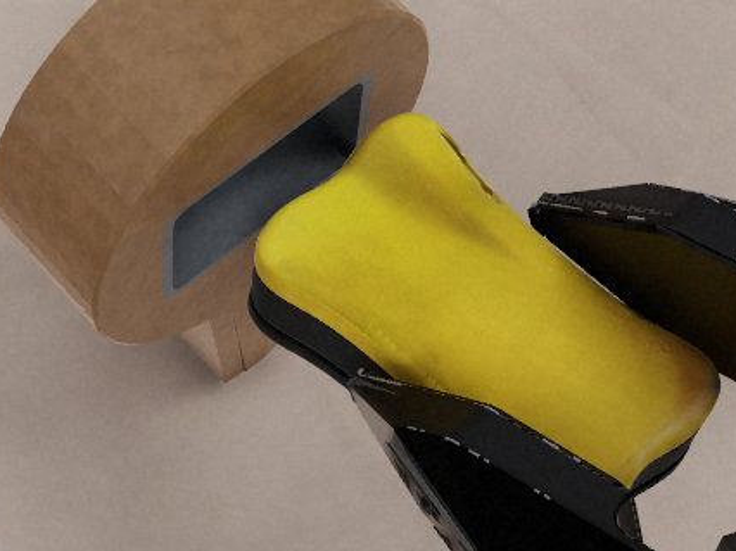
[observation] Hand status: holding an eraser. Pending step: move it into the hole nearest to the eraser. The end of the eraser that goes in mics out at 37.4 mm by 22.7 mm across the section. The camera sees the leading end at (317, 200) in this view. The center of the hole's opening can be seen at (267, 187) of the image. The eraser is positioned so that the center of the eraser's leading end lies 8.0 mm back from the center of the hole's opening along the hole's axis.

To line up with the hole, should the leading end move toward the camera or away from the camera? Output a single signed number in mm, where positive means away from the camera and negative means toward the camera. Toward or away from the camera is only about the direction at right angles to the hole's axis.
1.9

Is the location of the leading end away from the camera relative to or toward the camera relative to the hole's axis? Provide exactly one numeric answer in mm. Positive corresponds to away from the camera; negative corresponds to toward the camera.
-1.9

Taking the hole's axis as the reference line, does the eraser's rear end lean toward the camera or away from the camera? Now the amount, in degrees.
away, 2 degrees

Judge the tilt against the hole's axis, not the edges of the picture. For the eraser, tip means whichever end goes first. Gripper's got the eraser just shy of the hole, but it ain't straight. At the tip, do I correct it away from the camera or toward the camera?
Away

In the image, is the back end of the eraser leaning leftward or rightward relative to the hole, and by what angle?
Rightward, 4°

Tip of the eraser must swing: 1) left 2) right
2

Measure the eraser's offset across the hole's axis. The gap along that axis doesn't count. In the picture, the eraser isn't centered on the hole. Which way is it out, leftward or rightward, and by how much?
Rightward, 4.0 mm

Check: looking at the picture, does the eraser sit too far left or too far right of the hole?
Too far right

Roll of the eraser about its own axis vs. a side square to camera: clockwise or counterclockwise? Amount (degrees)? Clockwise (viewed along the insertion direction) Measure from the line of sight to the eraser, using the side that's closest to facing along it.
clockwise, 24 degrees

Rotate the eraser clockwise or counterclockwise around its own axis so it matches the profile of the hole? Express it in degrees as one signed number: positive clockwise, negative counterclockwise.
-1

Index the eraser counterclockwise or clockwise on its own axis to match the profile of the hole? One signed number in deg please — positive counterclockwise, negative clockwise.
1
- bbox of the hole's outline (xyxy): [170, 76, 365, 293]
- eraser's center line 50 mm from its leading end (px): (559, 416)
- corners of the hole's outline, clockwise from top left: (170, 220), (365, 76), (354, 157), (172, 293)
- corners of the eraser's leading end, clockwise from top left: (247, 229), (395, 100), (380, 174), (241, 296)
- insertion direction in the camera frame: [-0.65, -0.70, 0.28]
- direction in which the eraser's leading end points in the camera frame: [-0.71, -0.66, 0.24]
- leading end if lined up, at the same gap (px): (301, 221)
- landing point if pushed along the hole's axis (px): (283, 165)
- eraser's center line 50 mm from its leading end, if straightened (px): (543, 430)
